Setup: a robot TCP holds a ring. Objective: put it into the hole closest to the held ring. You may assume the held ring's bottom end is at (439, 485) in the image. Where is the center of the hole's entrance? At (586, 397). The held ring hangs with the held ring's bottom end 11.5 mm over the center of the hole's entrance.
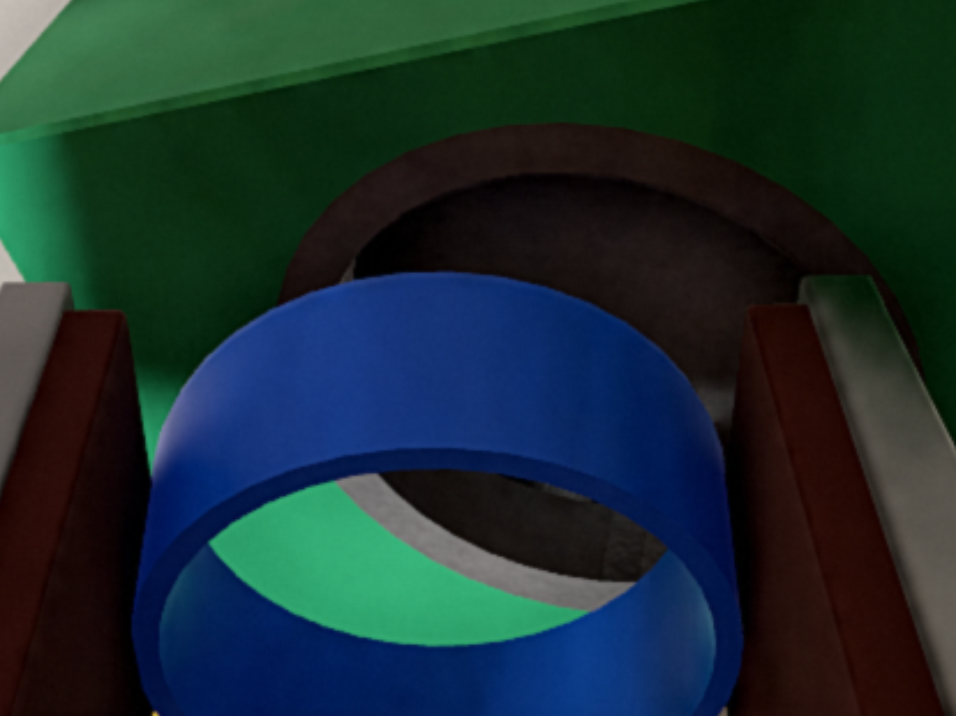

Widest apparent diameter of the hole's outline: 550 px
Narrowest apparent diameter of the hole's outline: 398 px
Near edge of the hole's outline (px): (647, 183)
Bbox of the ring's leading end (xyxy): [156, 267, 720, 661]
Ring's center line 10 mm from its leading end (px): (437, 627)
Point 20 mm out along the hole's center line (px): (534, 648)
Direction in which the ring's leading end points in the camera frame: [0.01, -0.58, 0.81]
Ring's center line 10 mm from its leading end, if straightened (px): (398, 622)
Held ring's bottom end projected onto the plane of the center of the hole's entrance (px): (478, 355)
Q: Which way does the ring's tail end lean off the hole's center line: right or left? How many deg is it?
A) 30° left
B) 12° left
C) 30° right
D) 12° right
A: D
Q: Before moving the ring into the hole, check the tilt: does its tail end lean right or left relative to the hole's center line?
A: Right
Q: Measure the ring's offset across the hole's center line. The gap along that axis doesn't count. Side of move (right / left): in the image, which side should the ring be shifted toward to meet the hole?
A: Right
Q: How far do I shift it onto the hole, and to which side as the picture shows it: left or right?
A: 7.4 mm to the right
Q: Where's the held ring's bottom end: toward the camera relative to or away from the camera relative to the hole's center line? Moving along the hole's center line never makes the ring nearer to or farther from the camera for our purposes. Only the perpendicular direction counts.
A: Toward
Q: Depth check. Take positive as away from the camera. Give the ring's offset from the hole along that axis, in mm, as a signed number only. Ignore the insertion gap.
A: -1.1
